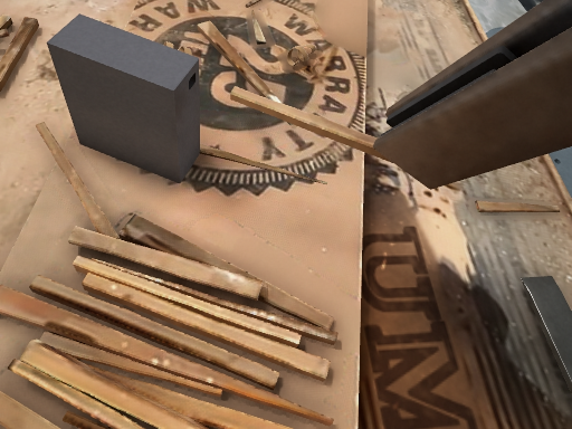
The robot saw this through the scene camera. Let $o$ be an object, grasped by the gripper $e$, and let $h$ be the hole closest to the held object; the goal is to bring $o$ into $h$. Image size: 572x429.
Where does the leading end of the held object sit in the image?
(232, 92)
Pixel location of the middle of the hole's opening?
(192, 81)
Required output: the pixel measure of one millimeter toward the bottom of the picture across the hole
2.4
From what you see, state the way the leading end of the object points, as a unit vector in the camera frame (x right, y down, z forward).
[-0.92, -0.37, 0.09]
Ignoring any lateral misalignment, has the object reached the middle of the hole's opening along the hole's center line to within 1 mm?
no
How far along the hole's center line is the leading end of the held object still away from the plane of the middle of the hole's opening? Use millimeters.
21 mm
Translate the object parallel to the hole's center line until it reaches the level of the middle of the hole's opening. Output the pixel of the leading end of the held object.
(186, 75)
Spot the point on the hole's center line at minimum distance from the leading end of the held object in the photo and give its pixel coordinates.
(236, 97)
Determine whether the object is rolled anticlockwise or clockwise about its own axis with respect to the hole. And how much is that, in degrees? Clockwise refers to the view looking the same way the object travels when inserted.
Can't tell exactly from this view: somewhere between 3° clockwise and 32° anticlockwise. I'd look again from closer, or from another side.
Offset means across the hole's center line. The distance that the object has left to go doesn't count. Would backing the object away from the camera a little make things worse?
No
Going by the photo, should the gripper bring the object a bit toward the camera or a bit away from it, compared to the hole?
A bit away from the camera, 8 mm.
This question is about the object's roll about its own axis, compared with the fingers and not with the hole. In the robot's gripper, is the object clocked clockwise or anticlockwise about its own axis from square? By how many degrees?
Unclear from this view: probably between 25° clockwise and 10° anticlockwise. I'd look again from closer, or from another side.
